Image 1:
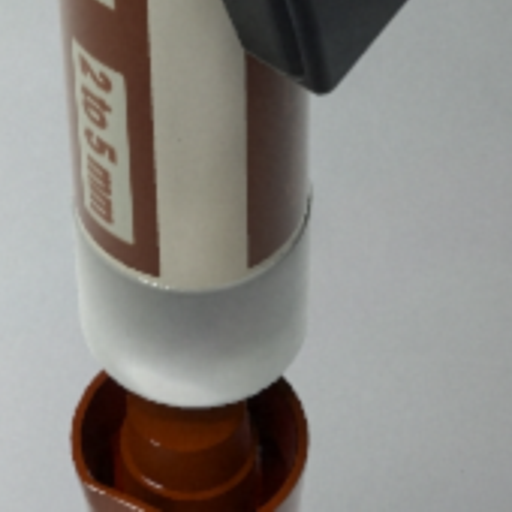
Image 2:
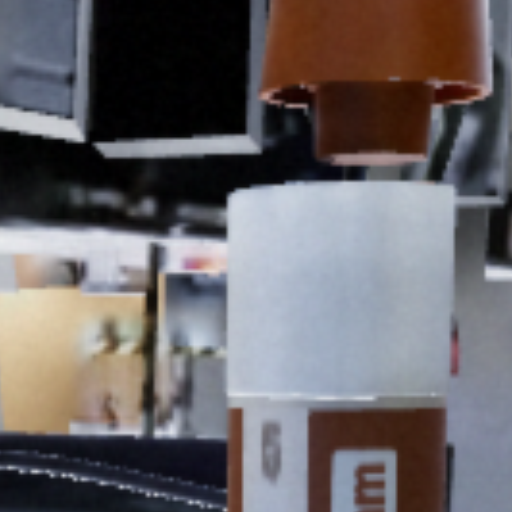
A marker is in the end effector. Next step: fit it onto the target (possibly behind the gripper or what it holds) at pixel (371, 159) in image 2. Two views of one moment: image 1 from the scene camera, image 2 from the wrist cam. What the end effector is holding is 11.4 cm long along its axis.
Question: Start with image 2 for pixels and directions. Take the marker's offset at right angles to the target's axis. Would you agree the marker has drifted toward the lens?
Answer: Yes
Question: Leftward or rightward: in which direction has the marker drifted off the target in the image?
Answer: Leftward
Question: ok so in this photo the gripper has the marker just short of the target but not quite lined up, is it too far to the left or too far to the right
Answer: too far to the left
